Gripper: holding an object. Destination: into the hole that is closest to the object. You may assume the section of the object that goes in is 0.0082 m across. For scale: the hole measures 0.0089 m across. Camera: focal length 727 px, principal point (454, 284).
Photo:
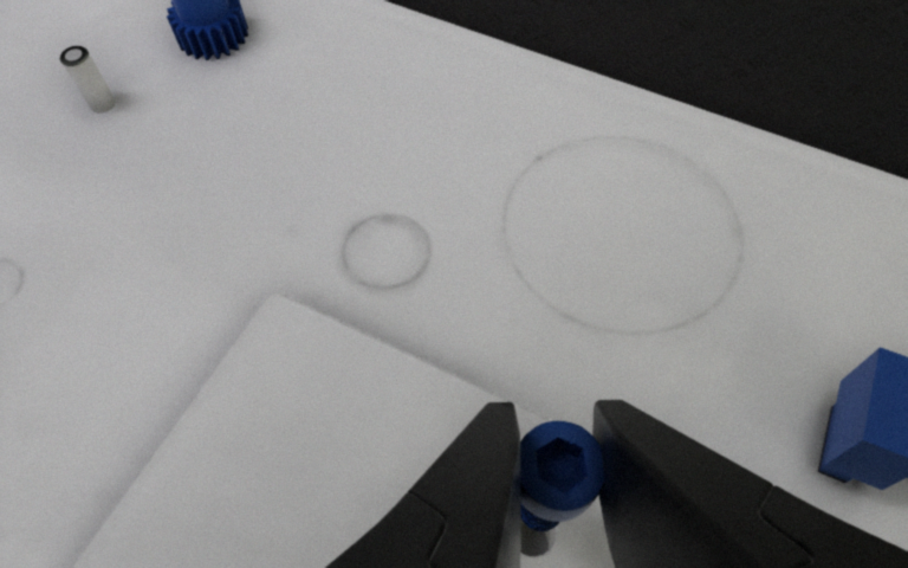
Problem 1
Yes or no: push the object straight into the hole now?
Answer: No. Shift the object 0.7 mm toward the bottom of the picture. Then push it straight in.
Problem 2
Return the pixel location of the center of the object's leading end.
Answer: (540, 506)
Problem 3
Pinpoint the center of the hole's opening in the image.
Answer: (532, 531)
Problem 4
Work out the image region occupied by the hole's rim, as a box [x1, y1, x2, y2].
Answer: [509, 507, 555, 555]
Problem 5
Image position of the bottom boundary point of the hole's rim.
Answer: (533, 556)
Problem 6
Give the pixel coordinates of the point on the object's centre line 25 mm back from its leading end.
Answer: (558, 469)
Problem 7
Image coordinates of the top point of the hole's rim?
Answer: (531, 507)
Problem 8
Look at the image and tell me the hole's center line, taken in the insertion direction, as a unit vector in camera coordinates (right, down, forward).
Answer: [0.01, 0.50, 0.87]
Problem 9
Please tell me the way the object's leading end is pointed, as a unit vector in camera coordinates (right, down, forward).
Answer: [0.00, 0.48, 0.87]
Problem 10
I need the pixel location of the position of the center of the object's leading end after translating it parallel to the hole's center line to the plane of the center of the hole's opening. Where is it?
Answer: (532, 527)
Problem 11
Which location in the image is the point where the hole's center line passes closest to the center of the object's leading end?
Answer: (540, 511)
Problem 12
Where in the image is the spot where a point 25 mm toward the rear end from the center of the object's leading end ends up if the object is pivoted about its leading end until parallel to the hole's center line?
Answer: (556, 466)
